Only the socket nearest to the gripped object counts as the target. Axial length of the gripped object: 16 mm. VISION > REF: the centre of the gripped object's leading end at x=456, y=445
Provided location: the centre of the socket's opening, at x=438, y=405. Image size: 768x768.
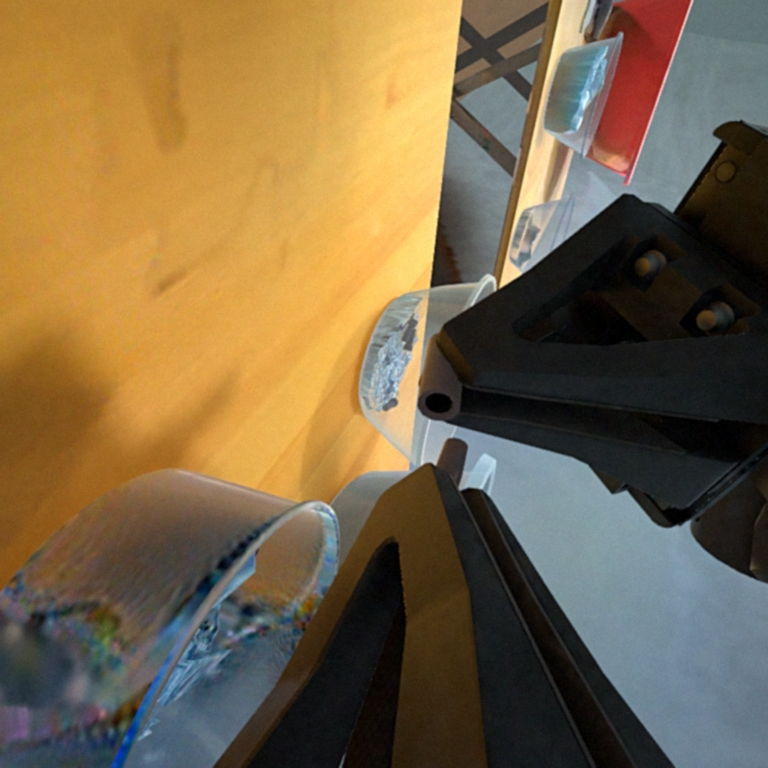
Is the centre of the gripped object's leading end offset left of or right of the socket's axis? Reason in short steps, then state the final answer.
Leading end at x=456, y=445, socket at x=438, y=405
Gap along the axis ≈ 7.2 mm
Pushed straight in, it lands at x=458, y=419
Its miss has a component of 21.9 px right
Scale that way ≈ 5.12 px/mm
Offset = 21.9 / 5.12 = 4.3 mm
Answer: right
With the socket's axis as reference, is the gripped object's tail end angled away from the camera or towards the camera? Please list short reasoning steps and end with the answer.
Leading end at x=456, y=445
10 mm back along its center line: x=443, y=489
If it were straight, that would be at x=452, y=485
The difference has a component of 5.5 px away from the camera
At about 3.79 px/mm, that's 5.5 / 3.79 = 1.5 mm
Its tail end leans asin(1.5 / 10) = 9° that way, so its leading end points towards the camera
Answer: away
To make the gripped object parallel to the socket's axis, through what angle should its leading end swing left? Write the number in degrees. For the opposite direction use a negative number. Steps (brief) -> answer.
Leading end at x=456, y=445
10 mm back along its center line: x=443, y=489
If it were straight, that would be at x=452, y=485
The difference has a component of 8.2 px left
At about 5.77 px/mm, that's 8.2 / 5.77 = 1.4 mm
Its tail end leans asin(1.4 / 10) = 8° that way, so its leading end points right
Answer: 8
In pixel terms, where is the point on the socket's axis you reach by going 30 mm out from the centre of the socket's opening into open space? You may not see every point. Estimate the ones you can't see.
x=420, y=532
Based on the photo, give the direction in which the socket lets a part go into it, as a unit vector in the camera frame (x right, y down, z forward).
[0.17, -0.62, 0.77]
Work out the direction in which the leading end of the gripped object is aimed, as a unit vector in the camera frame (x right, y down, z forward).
[0.31, -0.70, 0.64]
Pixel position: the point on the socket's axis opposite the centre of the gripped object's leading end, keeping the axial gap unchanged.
x=434, y=430
